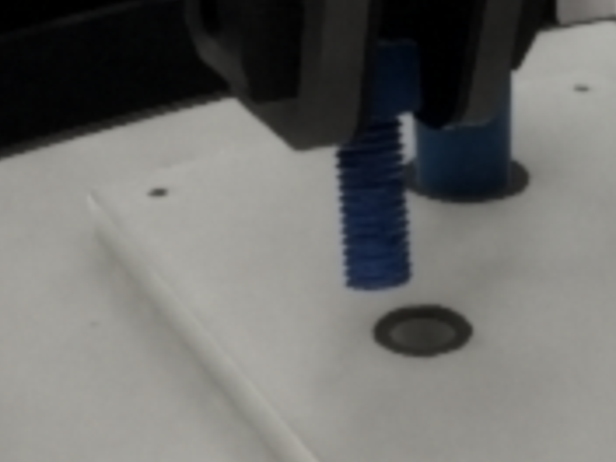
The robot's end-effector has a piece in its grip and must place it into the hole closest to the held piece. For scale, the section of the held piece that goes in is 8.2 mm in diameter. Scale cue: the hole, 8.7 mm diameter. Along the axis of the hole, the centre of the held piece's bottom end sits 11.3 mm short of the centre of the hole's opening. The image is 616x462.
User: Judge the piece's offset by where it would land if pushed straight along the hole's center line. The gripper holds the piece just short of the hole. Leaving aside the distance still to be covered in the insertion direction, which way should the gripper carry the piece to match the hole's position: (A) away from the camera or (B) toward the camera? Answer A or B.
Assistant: A
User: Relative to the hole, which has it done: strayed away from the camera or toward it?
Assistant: toward
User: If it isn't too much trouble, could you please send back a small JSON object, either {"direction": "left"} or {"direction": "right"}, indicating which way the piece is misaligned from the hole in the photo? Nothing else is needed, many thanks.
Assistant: {"direction": "left"}
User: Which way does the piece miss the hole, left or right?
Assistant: left
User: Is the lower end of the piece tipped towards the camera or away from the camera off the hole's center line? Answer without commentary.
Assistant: Towards
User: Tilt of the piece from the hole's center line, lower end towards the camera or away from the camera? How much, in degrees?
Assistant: Towards, 16°
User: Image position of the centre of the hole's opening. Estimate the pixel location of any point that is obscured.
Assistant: [422, 330]
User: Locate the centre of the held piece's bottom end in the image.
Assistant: [378, 282]
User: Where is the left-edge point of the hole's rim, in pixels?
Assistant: [388, 330]
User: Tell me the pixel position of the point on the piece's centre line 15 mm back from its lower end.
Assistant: [370, 158]
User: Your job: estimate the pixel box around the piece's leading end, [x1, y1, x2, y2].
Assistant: [344, 274, 412, 291]
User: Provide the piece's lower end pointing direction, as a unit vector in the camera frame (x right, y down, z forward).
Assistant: [0.09, 0.92, 0.39]
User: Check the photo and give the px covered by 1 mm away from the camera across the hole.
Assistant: 4.1
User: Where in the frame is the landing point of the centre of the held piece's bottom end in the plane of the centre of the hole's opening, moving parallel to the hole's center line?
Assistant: [381, 360]
